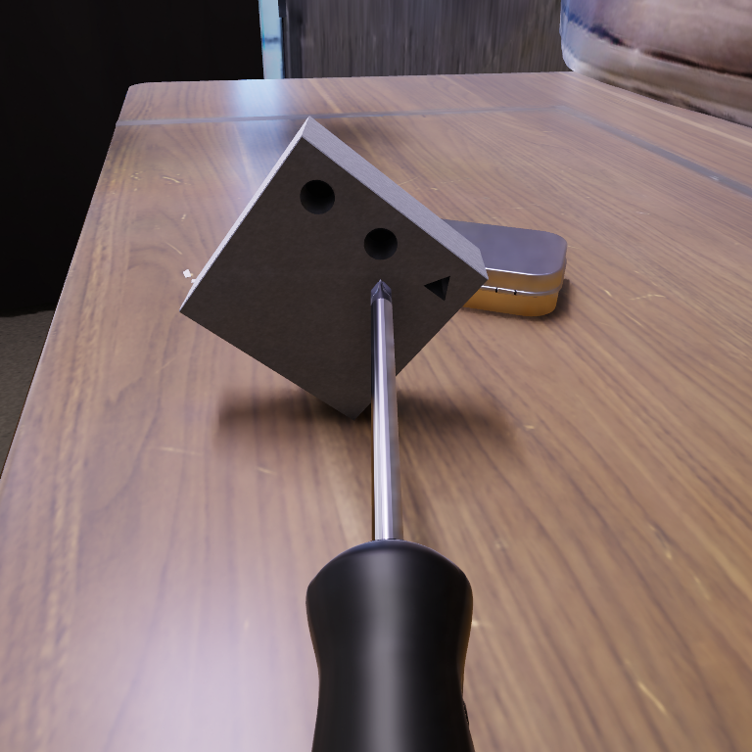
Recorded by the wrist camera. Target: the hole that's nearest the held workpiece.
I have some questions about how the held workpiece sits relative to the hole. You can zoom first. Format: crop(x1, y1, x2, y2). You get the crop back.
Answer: crop(310, 200, 450, 340)
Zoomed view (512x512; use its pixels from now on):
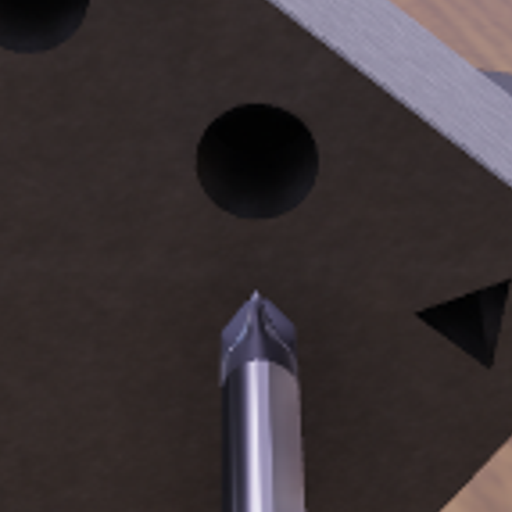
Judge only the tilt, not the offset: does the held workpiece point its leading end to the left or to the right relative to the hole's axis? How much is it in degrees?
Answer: 1° left
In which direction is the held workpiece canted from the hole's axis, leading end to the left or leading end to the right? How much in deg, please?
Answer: 1° left
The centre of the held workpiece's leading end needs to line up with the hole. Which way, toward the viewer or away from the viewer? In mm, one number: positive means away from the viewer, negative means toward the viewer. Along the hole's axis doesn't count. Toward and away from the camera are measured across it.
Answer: -2
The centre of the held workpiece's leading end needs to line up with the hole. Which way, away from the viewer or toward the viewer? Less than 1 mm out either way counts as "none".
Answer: toward
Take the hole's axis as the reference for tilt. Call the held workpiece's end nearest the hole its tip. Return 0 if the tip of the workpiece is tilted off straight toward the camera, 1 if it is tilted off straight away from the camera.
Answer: 0
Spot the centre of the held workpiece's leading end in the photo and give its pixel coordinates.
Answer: (257, 301)
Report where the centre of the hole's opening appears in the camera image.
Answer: (256, 162)
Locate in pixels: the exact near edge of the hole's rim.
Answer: (257, 103)
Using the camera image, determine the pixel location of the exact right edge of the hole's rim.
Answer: (318, 162)
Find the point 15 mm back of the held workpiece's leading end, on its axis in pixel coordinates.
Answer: (259, 400)
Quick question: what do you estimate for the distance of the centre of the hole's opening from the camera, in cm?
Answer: 22.5 cm
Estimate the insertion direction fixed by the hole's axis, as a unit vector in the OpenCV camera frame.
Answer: [0.01, -0.54, 0.84]
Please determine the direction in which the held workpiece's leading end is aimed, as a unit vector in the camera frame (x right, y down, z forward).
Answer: [-0.01, -0.61, 0.79]
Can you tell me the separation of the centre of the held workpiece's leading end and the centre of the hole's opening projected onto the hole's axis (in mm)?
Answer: 24
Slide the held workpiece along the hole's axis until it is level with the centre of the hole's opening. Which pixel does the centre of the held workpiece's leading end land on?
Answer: (258, 186)
